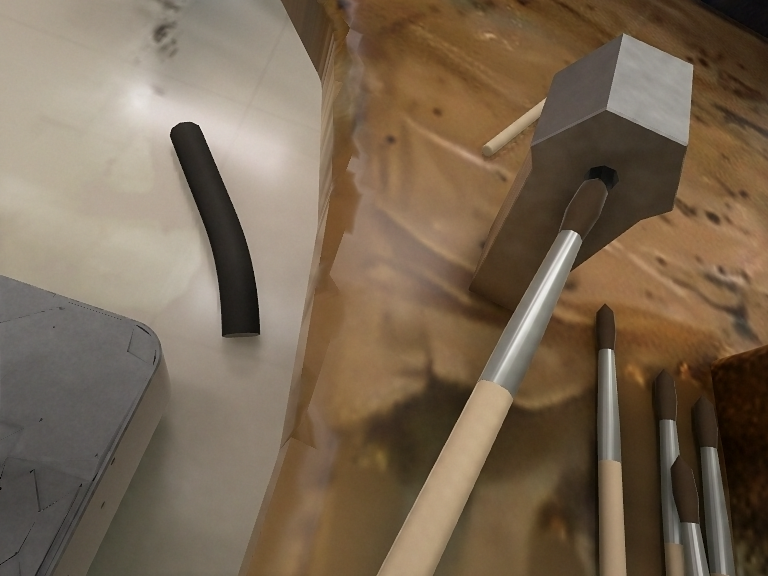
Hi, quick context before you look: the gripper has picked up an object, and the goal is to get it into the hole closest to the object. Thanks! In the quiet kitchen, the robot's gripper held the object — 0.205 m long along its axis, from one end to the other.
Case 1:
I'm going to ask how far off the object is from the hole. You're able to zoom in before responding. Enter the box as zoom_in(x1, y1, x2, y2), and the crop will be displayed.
zoom_in(540, 130, 690, 280)
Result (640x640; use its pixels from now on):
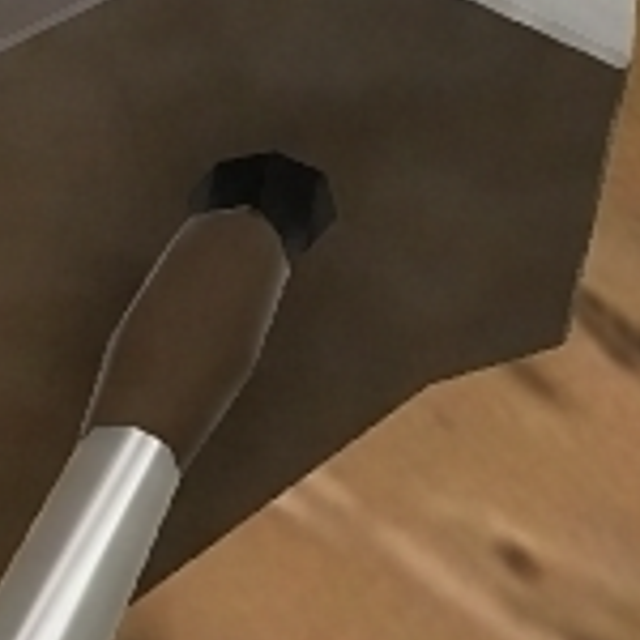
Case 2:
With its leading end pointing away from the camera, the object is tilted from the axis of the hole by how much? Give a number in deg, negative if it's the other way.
-1
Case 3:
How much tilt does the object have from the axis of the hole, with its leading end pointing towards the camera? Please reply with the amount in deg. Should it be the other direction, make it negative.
1
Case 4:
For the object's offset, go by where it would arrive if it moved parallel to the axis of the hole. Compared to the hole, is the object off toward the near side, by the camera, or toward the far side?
Toward the near side, 2.4 mm.
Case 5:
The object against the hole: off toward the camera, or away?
toward the camera
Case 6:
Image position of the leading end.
(254, 204)
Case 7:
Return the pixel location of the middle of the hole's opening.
(260, 207)
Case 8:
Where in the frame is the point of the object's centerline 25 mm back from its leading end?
(74, 572)
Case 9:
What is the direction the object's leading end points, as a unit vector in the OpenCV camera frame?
[0.51, -0.73, 0.45]
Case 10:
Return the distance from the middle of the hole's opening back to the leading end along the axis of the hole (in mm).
2.7 mm
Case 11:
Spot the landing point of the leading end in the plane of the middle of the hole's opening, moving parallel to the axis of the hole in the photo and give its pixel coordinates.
(261, 168)
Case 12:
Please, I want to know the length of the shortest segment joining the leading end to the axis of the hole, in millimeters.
2.4 mm
